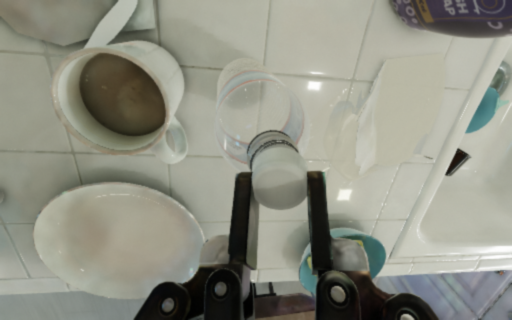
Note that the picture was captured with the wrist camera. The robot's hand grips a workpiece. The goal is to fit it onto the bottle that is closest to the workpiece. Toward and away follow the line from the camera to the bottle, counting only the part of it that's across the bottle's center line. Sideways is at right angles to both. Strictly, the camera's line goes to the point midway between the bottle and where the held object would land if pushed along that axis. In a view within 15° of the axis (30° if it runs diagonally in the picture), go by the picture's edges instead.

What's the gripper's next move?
Swing the workpiece's rear end 14 degrees right, pivoting on its leading end. Shift the workpiece 0.7 mm left and 1.4 mm away from the camera. Then slide it straight on.
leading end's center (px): (279, 171)
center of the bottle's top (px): (277, 168)
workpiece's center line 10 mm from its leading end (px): (279, 184)
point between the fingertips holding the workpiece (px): (280, 180)
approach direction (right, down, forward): [-0.12, -0.47, 0.87]
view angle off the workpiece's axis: 35 degrees
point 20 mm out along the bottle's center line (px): (286, 193)
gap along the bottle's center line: 5.2 mm
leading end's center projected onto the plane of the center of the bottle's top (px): (277, 165)
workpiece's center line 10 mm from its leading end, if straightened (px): (284, 183)
